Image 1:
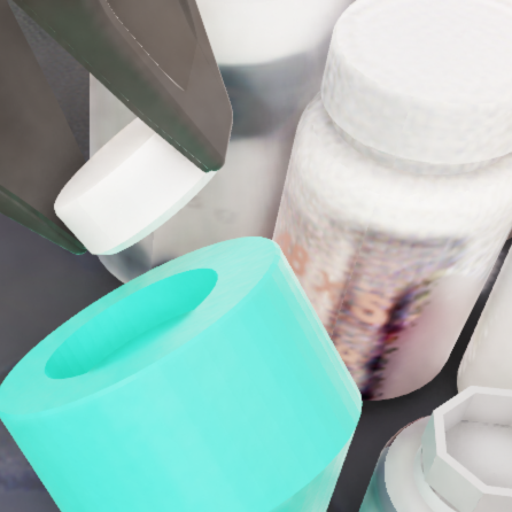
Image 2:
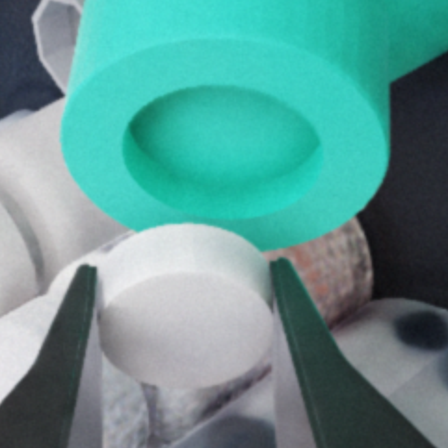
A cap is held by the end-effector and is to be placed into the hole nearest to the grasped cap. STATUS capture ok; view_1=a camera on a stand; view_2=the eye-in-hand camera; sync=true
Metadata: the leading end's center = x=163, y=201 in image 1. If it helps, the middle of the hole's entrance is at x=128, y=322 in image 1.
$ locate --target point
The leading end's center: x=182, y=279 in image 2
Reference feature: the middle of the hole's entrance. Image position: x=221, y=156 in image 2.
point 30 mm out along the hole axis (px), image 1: x=25, y=151
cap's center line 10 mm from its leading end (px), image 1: x=121, y=153
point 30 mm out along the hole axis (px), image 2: x=205, y=323
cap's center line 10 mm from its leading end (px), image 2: x=185, y=329
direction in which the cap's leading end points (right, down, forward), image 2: [0.01, -0.72, 0.70]
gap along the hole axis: 11.4 mm
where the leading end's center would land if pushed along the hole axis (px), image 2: x=189, y=221
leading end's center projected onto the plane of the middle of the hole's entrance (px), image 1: x=198, y=263

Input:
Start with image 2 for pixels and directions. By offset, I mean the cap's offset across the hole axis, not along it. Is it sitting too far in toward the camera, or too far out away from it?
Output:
Too far out away from it

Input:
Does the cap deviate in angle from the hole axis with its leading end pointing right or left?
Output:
left

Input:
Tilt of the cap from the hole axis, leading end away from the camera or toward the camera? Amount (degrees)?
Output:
away, 8 degrees

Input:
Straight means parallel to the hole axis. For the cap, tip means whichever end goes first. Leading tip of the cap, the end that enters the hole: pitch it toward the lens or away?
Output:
Toward the lens
